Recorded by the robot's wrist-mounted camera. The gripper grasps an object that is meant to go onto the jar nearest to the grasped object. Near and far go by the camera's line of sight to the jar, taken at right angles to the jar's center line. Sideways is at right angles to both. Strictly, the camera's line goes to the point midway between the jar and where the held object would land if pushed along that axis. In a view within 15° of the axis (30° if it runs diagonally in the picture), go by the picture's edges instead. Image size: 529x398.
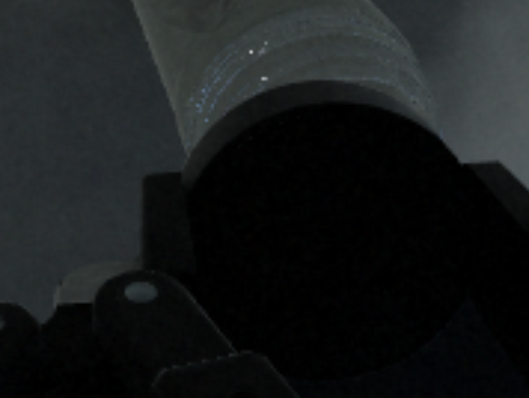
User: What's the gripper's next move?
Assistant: Tilt the object's rear end 19 deg away from the viewer, pivoting on its leading end. Move the object 7.1 mm to the right. Then guide it straight on.

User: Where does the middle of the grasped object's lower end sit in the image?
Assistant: [314, 216]

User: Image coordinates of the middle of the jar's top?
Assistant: [333, 166]

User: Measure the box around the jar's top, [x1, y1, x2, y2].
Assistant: [217, 67, 446, 255]

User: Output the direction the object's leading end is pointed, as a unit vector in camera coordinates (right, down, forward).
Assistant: [0.00, -0.26, 0.96]

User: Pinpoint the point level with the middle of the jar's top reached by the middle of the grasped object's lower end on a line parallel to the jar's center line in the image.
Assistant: [298, 184]
